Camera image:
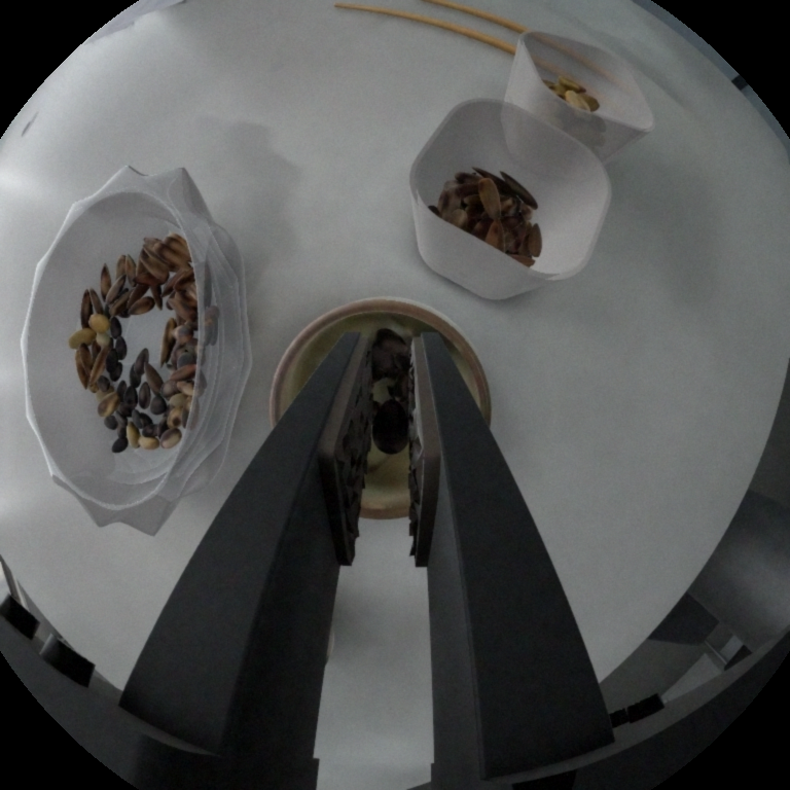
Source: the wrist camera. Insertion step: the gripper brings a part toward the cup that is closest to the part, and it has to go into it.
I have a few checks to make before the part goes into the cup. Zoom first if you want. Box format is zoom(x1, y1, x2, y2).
zoom(200, 120, 590, 510)
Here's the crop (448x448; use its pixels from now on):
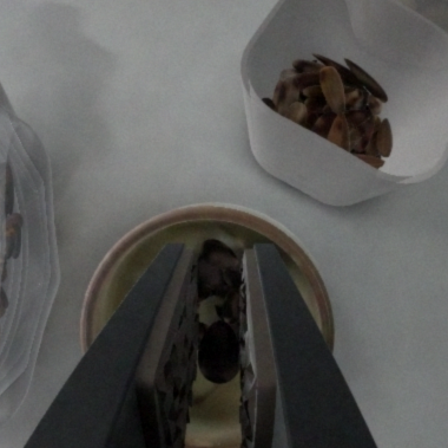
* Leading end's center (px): [220, 351]
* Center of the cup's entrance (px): [203, 339]
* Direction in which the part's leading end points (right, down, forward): [-0.05, 0.07, 1.00]
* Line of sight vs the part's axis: 2.7°
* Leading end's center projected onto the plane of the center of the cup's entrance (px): [220, 349]

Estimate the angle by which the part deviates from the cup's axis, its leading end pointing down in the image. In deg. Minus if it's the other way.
9.8

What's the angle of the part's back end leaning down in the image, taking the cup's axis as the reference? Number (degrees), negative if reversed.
-9.8

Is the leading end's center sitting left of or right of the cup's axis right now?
Right

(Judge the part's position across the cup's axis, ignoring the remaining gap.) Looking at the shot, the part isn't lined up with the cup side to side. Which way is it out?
Right

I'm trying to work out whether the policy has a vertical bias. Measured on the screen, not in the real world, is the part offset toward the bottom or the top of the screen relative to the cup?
Bottom

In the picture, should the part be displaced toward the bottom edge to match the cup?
No
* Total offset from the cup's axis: 0.48 cm
